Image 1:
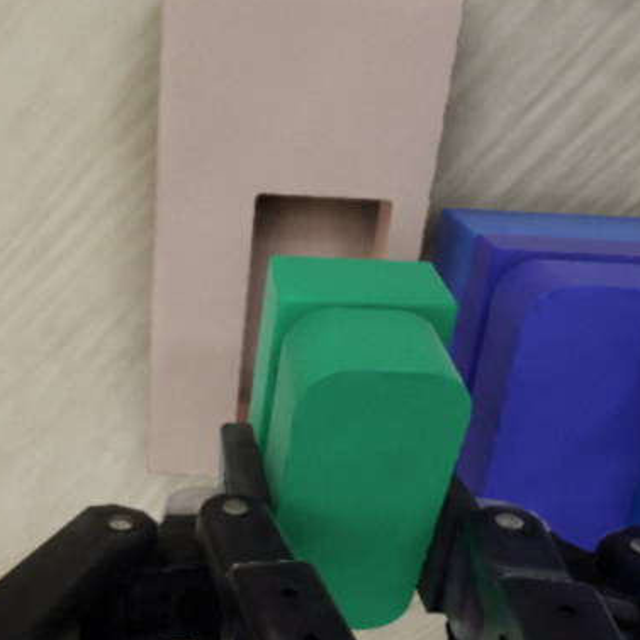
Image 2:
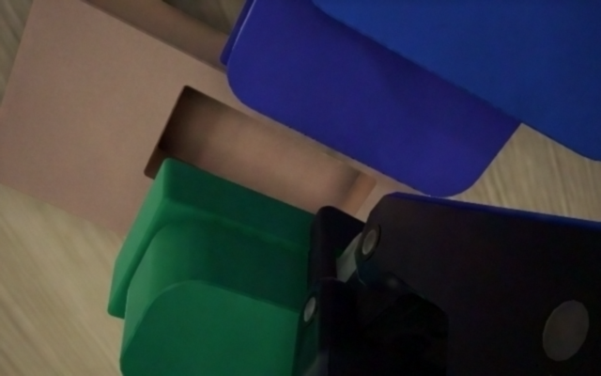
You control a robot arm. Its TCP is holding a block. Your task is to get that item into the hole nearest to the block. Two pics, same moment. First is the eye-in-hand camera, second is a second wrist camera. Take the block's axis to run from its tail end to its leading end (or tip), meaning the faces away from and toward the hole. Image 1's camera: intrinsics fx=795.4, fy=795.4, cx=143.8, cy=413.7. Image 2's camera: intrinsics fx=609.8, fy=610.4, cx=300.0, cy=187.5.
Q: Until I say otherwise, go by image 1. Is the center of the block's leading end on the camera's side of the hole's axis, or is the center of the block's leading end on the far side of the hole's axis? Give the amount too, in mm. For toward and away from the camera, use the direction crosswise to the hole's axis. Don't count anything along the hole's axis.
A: 3.2 mm to the far side
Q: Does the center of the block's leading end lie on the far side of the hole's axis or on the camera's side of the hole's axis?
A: far side
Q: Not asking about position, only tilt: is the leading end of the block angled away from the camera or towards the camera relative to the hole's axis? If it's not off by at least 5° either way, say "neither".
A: towards
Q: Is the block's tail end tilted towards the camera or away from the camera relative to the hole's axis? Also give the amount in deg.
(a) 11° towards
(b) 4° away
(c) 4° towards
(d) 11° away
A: d
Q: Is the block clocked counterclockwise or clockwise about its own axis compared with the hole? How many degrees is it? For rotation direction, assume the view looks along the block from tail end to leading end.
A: 1° clockwise
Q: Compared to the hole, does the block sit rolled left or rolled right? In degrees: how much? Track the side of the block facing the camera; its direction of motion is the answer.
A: 1° right
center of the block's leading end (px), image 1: [325, 394]
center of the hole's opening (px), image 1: [308, 323]
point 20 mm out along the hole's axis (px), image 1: [313, 349]
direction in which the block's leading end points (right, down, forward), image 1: [0.05, -0.57, 0.82]
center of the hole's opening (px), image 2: [260, 177]
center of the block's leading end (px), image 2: [260, 254]
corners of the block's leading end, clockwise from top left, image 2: [166, 155], [397, 245], [335, 333], [112, 264]
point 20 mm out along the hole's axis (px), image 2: [254, 212]
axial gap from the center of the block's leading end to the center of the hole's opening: 40.1 mm
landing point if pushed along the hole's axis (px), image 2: [271, 177]
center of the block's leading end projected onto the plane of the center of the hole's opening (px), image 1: [313, 334]
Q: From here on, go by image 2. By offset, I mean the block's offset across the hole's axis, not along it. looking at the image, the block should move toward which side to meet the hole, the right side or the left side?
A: the left side
